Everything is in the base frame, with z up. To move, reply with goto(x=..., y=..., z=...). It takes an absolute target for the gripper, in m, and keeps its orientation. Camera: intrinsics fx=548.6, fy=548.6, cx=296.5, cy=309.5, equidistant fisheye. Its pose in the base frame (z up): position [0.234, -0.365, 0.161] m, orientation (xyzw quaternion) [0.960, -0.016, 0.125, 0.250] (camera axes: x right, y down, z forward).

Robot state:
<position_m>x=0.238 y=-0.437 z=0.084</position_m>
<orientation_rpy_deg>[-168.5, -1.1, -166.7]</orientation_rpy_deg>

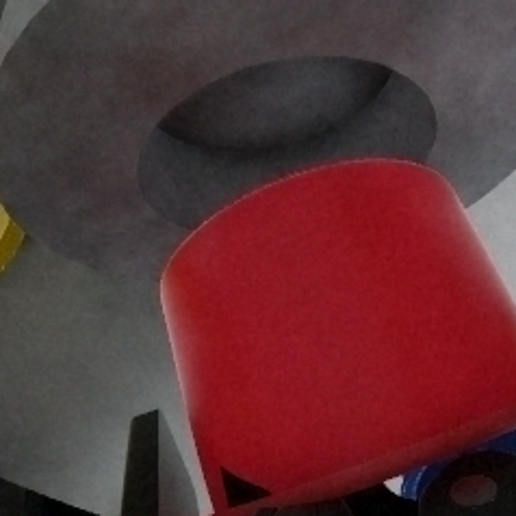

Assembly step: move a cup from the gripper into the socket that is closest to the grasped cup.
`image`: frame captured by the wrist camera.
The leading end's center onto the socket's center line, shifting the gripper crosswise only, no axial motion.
goto(x=0.238, y=-0.437, z=0.084)
